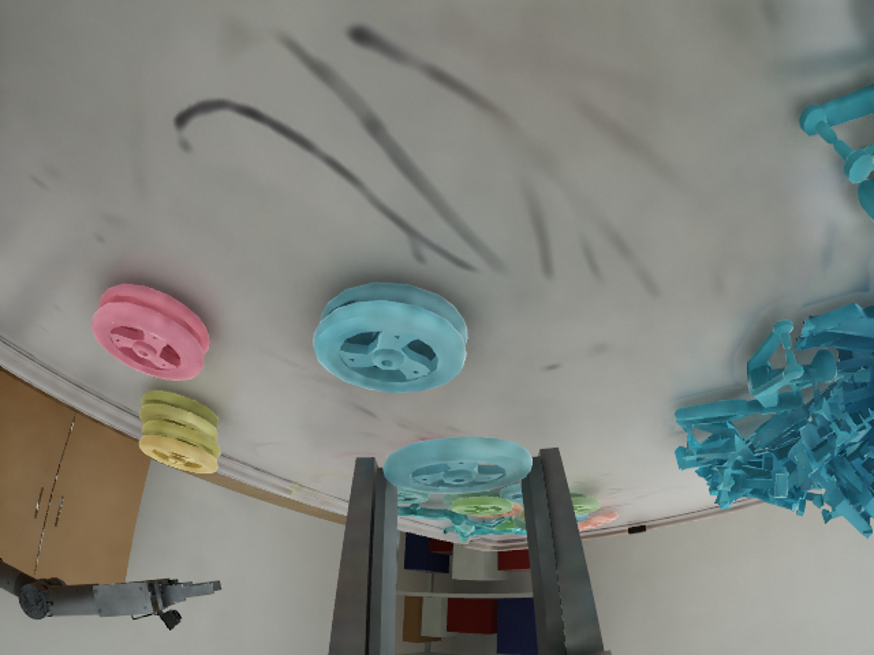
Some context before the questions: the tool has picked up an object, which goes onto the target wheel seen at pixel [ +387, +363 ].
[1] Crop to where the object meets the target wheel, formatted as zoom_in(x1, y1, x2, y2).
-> zoom_in(220, 190, 620, 590)
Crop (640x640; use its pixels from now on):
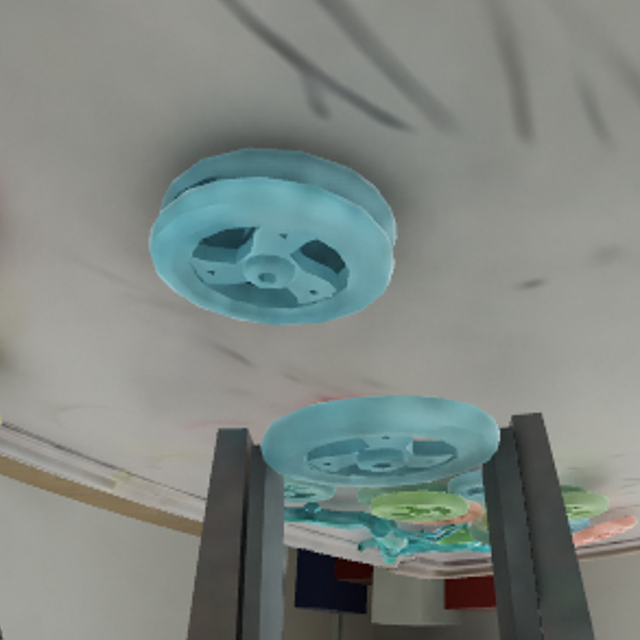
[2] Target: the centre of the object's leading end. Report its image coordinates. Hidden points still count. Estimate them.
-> (379, 429)
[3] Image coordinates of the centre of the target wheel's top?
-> (268, 278)
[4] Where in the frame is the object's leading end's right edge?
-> (492, 425)
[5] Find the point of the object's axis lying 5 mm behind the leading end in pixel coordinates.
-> (381, 465)
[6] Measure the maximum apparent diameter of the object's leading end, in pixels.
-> 232 px
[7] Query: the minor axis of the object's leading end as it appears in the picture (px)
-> 70 px
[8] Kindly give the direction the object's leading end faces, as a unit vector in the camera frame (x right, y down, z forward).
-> [-0.03, -0.83, 0.56]
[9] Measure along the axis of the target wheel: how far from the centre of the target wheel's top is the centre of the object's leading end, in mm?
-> 14 mm
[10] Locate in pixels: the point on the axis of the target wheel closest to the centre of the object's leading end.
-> (256, 387)
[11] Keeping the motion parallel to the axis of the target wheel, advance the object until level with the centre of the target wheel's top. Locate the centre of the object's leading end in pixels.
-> (382, 330)
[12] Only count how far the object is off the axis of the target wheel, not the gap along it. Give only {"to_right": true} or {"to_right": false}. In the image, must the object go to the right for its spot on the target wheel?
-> {"to_right": false}
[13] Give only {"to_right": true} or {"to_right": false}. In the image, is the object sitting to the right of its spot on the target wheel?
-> {"to_right": true}
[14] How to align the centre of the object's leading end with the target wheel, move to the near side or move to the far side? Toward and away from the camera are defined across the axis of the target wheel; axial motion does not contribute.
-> near side
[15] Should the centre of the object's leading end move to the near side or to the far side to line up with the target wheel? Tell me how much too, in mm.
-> near side, 13 mm
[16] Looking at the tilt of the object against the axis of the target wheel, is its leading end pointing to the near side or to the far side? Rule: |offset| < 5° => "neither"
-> neither
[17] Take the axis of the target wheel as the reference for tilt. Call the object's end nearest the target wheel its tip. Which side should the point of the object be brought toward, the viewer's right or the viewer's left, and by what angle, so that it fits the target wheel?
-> The viewer's right, 4°
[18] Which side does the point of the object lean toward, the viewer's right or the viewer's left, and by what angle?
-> The viewer's left, 4°
